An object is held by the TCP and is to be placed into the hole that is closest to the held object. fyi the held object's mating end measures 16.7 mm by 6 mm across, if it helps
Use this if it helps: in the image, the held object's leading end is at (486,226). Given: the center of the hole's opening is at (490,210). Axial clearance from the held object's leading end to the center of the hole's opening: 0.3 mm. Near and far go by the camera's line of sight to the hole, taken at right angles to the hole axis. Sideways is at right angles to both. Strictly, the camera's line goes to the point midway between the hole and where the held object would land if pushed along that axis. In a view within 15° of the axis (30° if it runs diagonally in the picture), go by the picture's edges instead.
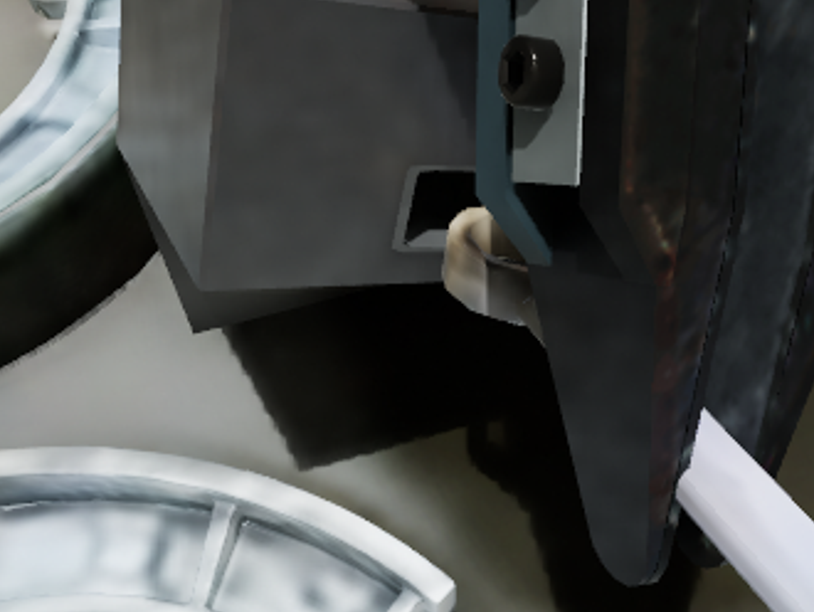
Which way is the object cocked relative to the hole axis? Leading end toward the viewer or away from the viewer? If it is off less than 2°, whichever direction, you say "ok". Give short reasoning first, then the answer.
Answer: Leading end at (486,226)
50 mm back along its center line: (746,510)
If it were straight, that would be at (751,513)
The difference has a component of 5.4 px toward the viewer
At about 5.44 px/mm, that's 5.4 / 5.44 = 1.0 mm
Its back end leans asin(1.0 / 50) = 1° that way, so its leading end points away from the viewer
=> ok
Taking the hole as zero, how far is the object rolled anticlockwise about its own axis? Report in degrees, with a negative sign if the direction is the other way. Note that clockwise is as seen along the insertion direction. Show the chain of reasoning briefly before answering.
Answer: Across its leading end, its midline runs from (482,249) to (490,203)
Matched to the hole, that would run from (480,249) to (492,203)
So it's rolled about 3° anticlockwise
=> 3
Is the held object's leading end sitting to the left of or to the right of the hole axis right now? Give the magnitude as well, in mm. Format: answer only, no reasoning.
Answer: 1.6 mm left
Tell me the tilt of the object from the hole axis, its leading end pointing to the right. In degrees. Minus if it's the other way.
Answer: 0
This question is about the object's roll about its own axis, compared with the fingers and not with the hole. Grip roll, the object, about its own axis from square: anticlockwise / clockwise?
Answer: Anticlockwise
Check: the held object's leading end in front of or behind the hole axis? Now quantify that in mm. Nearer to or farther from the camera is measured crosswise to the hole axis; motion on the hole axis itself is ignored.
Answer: 1.1 mm behind
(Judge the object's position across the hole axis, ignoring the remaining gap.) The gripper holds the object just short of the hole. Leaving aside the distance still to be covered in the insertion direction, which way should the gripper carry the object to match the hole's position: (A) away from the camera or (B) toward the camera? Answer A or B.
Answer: B
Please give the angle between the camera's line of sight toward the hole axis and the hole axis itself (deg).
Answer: 41
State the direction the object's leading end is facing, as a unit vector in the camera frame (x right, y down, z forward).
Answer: [-0.51, -0.62, 0.60]
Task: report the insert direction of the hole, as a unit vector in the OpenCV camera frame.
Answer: [-0.52, -0.62, 0.59]
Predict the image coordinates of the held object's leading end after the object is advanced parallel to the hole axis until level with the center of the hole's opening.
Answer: (485,225)
